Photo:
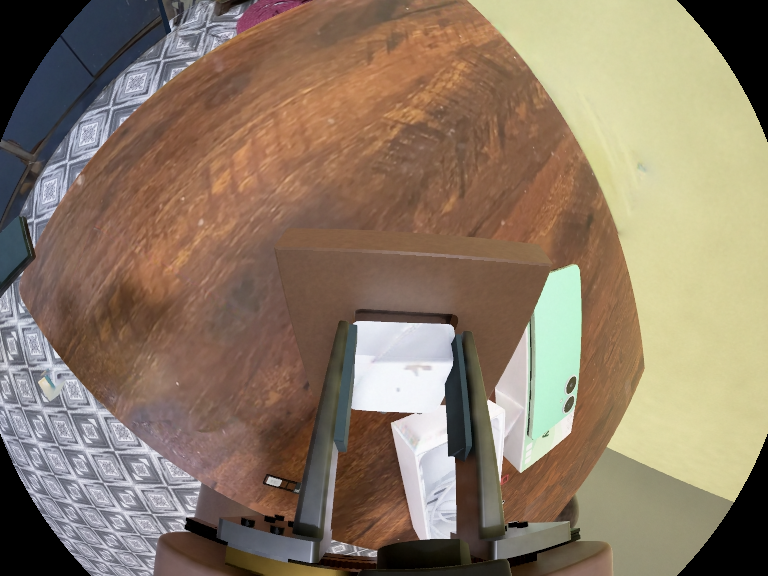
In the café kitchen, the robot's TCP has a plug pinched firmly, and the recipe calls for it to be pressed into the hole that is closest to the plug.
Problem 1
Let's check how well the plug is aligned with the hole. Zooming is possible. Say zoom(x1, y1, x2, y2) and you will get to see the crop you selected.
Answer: zoom(280, 210, 480, 410)
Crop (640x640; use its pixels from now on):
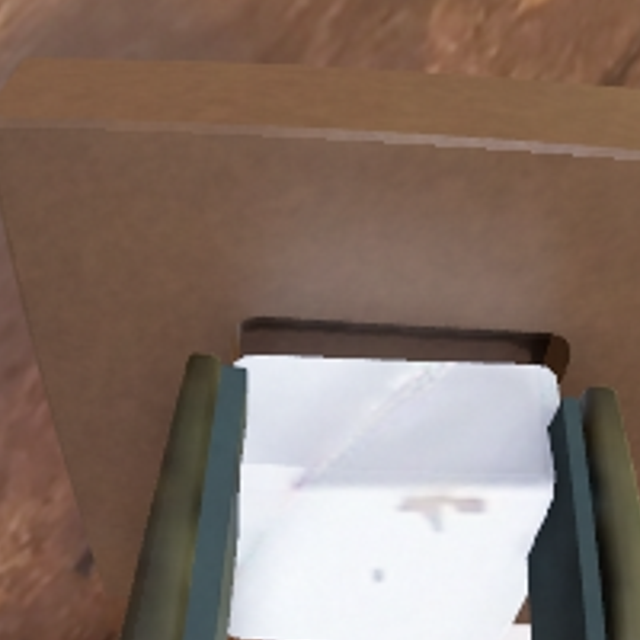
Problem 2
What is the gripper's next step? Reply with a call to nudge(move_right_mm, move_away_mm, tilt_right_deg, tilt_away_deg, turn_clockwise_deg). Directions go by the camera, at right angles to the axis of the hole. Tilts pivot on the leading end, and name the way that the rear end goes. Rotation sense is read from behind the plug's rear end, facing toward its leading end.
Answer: nudge(0.6, -0.4, 0, -1, 1)
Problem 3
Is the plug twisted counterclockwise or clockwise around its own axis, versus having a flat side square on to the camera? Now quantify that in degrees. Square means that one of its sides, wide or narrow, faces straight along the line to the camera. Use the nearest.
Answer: 1 deg clockwise
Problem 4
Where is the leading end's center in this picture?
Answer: (379, 453)
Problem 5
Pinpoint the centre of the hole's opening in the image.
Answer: (383, 438)
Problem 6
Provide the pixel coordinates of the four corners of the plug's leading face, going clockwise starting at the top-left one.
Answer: (216, 345), (553, 357), (509, 536), (239, 526)
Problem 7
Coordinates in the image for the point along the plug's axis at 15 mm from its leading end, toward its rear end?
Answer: (376, 537)
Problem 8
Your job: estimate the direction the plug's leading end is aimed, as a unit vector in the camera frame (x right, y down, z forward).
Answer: [0.06, -0.61, 0.79]
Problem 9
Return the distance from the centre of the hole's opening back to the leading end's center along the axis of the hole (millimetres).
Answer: 3
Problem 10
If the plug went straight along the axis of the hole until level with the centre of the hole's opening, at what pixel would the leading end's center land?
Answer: (379, 439)
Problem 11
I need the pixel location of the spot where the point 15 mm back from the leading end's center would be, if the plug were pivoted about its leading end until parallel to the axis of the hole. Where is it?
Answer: (375, 536)
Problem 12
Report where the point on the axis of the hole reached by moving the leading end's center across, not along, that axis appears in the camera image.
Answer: (383, 452)
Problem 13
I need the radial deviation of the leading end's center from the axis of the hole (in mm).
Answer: 1
